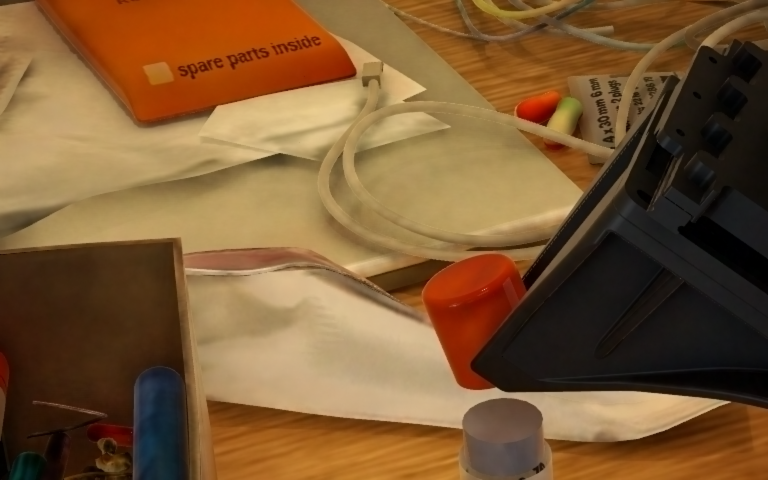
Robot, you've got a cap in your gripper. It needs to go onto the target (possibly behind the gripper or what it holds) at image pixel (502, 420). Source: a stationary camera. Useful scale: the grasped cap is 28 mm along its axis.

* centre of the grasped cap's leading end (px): x=502, y=363
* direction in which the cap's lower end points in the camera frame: [0.36, 0.86, 0.36]
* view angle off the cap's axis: 65°
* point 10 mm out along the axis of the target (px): x=500, y=389
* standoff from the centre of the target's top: 16.0 mm
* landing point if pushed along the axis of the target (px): x=505, y=412
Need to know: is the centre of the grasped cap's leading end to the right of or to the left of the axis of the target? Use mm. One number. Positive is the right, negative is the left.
1.0
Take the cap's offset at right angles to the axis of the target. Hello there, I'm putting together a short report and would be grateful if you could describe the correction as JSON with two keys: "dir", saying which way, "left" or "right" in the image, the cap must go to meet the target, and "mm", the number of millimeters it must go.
{"dir": "left", "mm": 1.0}
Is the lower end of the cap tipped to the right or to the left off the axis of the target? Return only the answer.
right
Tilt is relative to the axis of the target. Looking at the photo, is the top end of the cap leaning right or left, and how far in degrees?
Left, 17°
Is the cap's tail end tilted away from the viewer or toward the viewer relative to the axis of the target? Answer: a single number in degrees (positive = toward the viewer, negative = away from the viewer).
-6
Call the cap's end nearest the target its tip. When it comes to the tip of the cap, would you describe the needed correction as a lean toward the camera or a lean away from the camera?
Away
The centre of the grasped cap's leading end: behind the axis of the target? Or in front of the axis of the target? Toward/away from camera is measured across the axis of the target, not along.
behind
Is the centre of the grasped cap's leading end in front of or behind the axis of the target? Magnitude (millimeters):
behind, 3.5 mm
